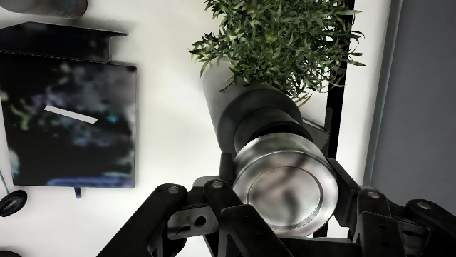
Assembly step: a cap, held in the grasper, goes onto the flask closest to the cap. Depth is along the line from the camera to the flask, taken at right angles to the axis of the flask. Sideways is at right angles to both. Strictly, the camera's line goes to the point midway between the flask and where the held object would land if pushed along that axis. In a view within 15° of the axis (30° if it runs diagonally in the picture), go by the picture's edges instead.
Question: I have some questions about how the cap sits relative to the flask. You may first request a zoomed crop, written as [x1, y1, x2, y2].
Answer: [190, 60, 380, 250]
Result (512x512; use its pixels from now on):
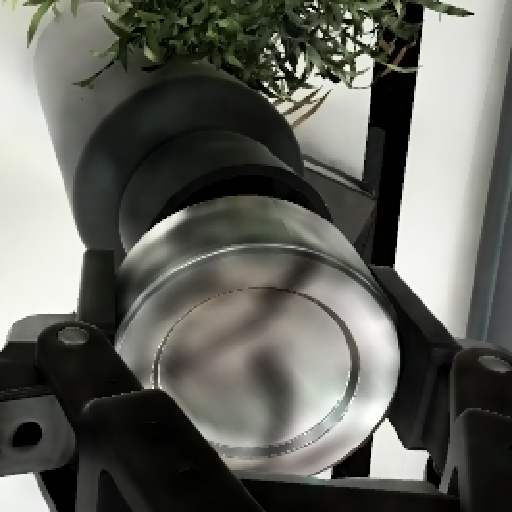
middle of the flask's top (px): [240, 260]
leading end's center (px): [237, 314]
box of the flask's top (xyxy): [139, 164, 337, 348]
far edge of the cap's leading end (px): [298, 403]
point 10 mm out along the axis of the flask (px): [254, 279]
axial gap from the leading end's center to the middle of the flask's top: 17.4 mm
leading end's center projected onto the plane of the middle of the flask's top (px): [214, 278]
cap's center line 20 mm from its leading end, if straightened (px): [270, 365]
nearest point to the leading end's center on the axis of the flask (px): [265, 294]

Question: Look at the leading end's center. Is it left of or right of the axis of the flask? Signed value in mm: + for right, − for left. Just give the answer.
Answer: -7.5

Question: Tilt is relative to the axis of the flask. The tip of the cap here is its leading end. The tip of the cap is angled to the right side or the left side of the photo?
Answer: It is angled to the right side.

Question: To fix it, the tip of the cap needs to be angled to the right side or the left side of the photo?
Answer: It needs to be angled to the left side.

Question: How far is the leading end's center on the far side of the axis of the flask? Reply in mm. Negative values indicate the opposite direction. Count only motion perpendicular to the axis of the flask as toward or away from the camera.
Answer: 0.1
